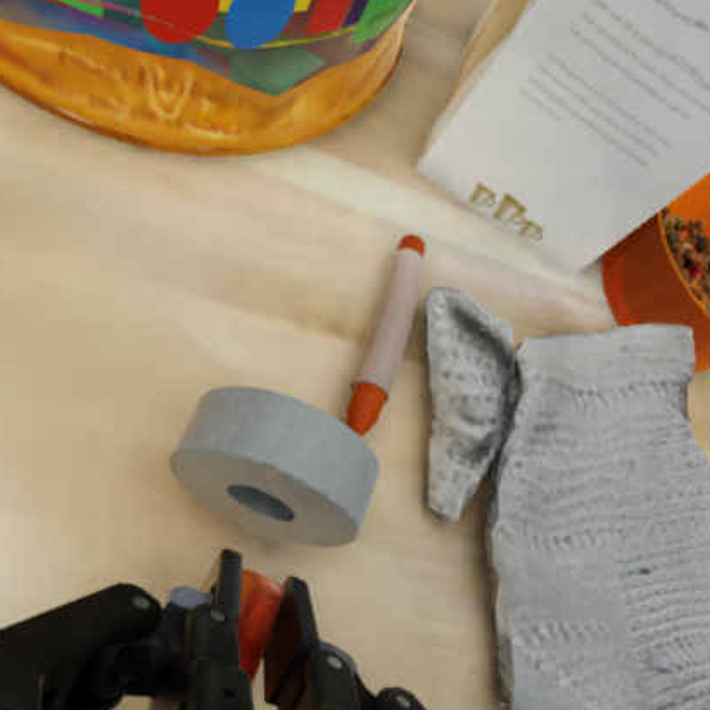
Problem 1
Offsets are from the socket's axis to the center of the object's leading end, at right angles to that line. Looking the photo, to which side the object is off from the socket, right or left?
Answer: Right
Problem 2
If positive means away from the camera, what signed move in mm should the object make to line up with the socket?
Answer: -10.2 mm
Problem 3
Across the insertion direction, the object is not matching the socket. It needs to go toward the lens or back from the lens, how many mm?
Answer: Toward the lens, 10.2 mm.
